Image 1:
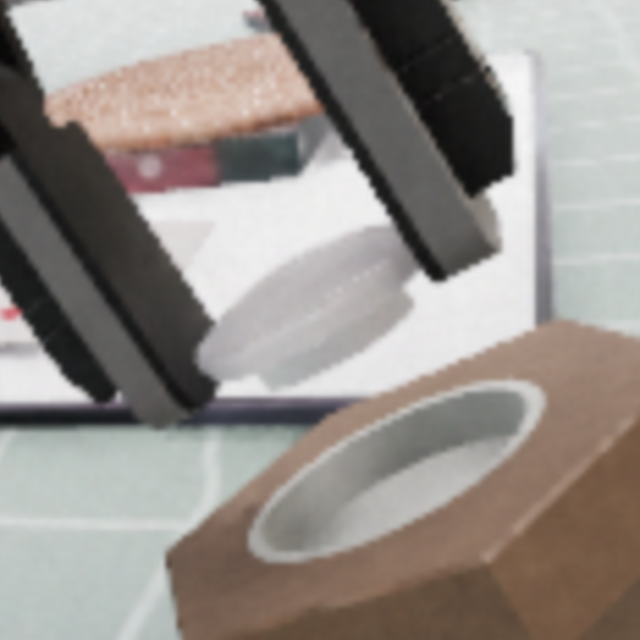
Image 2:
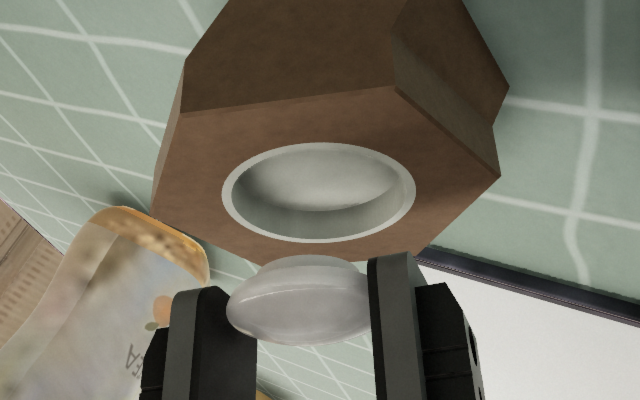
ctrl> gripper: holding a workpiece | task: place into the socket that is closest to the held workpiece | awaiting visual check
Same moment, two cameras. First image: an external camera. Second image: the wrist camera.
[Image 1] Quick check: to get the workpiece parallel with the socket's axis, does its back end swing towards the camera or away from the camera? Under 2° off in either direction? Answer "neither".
neither
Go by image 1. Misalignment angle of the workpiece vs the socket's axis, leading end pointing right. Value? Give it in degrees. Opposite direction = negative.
0
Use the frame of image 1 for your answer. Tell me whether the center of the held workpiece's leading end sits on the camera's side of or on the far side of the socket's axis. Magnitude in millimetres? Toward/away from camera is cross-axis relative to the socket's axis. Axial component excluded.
0 mm
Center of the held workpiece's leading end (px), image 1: (338, 345)
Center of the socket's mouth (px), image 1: (386, 468)
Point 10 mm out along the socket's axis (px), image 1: (342, 399)
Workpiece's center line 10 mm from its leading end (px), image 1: (292, 274)
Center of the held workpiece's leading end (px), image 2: (308, 277)
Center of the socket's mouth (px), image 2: (319, 198)
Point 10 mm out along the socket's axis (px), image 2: (320, 244)
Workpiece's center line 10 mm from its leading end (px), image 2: (309, 329)
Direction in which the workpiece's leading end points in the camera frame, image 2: [-0.03, -0.86, 0.50]
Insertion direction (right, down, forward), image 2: [-0.02, -0.86, 0.51]
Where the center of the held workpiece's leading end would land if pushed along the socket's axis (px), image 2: (306, 203)
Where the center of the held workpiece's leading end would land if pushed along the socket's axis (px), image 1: (408, 456)
